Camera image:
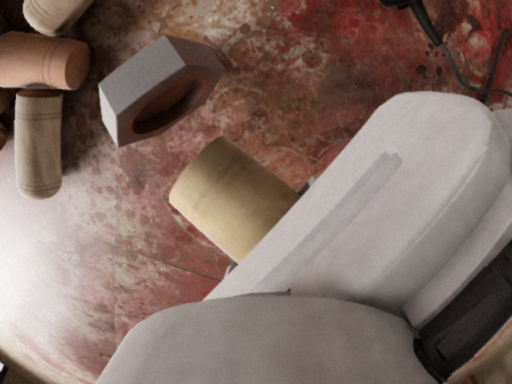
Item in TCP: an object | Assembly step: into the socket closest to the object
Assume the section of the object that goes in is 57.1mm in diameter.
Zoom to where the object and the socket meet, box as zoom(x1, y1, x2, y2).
zoom(20, 10, 310, 300)
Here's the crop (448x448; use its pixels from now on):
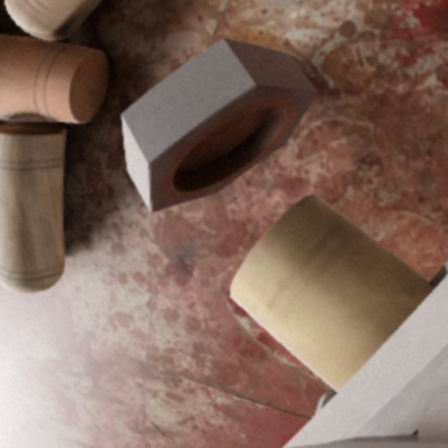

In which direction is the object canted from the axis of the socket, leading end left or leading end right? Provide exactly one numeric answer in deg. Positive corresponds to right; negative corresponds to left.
-16

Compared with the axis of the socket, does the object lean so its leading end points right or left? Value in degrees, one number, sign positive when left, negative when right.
16

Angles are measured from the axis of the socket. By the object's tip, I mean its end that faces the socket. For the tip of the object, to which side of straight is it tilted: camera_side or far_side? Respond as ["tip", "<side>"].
["tip", "far_side"]

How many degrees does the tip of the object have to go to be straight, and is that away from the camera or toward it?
5°, toward the camera

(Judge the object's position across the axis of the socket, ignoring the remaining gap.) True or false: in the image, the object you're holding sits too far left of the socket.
True

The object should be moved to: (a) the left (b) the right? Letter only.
b
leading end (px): x=273, y=245
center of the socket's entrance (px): x=231, y=151
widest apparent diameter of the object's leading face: 133 px
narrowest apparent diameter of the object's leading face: 25 px
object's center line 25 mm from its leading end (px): x=318, y=283
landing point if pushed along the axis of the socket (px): x=217, y=160
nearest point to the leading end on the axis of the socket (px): x=287, y=236
